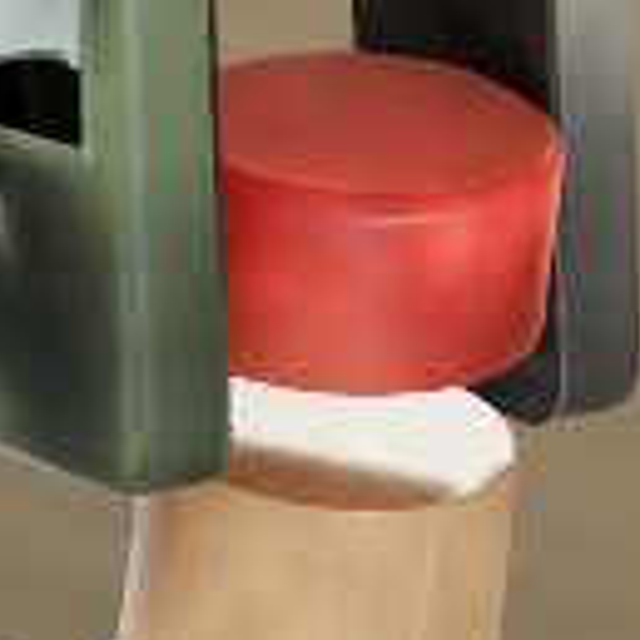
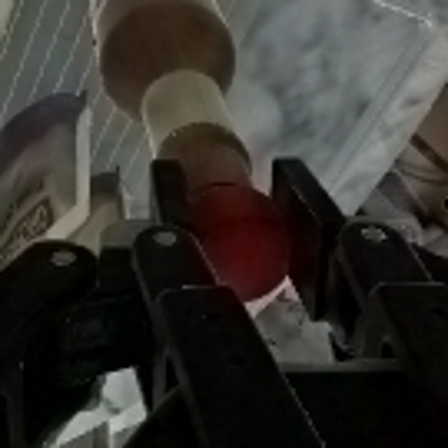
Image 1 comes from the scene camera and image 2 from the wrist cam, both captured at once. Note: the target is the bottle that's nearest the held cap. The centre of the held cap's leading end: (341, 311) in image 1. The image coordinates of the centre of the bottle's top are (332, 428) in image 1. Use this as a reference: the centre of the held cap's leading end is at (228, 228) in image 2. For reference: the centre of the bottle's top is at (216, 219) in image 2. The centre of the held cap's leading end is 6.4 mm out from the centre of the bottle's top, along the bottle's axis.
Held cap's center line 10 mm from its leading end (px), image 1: (350, 158)
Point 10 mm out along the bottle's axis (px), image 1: (349, 277)
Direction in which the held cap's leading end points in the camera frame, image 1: [-0.04, 0.92, 0.38]
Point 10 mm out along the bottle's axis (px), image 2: (224, 247)
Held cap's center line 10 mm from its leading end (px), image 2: (236, 257)
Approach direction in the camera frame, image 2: [-0.06, -0.47, 0.88]
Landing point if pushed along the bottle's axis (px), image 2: (223, 210)
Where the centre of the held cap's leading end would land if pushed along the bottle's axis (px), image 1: (331, 408)
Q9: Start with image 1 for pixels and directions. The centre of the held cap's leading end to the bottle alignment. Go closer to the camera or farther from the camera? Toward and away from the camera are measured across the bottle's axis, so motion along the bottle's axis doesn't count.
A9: Closer
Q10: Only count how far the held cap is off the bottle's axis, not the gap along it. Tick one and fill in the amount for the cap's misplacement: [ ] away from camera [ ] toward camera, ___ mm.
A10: Away from camera, 3 mm
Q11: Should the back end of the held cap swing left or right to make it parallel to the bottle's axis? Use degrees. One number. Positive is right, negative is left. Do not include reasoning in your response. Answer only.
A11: 3
